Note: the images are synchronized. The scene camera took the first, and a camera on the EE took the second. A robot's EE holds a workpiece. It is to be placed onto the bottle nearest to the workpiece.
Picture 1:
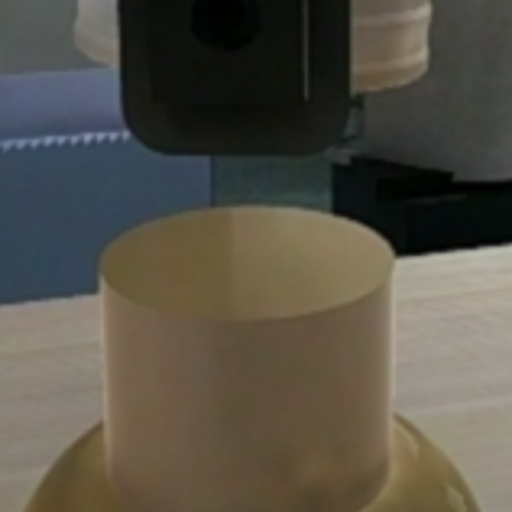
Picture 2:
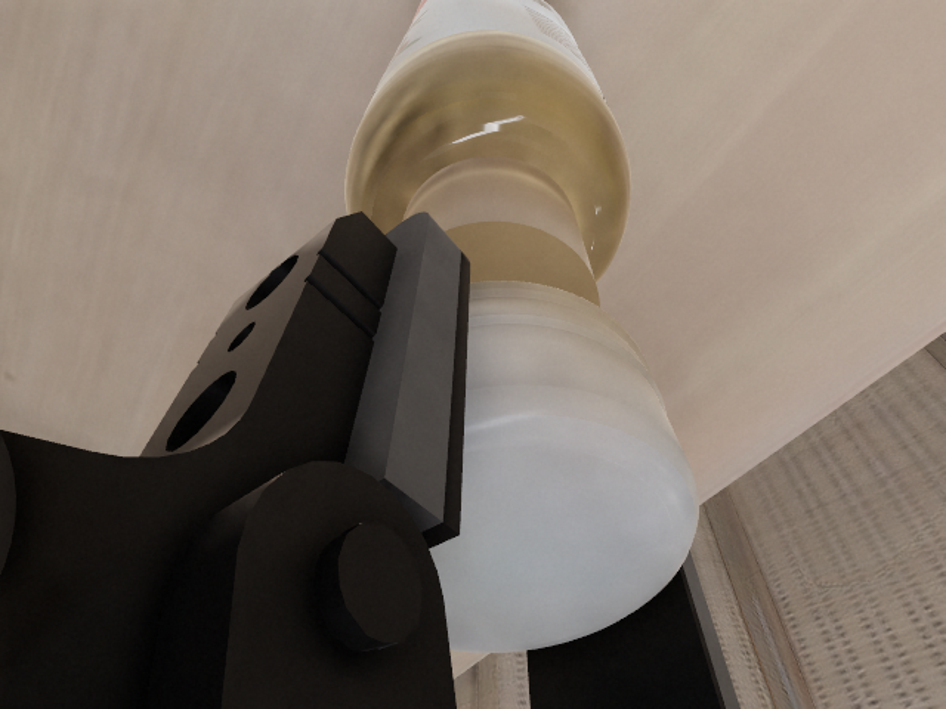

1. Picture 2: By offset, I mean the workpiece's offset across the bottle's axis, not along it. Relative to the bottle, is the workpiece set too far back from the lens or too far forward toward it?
Too far forward toward the lens, 1.7 mm.
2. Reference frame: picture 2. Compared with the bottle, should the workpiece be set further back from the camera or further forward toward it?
Further back
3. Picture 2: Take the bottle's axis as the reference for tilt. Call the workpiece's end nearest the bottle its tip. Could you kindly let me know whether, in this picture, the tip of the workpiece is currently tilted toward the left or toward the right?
The tip is tilted toward the left.
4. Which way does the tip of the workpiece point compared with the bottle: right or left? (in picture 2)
Left
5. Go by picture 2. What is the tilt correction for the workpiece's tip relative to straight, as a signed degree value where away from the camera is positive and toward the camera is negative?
-3.7°
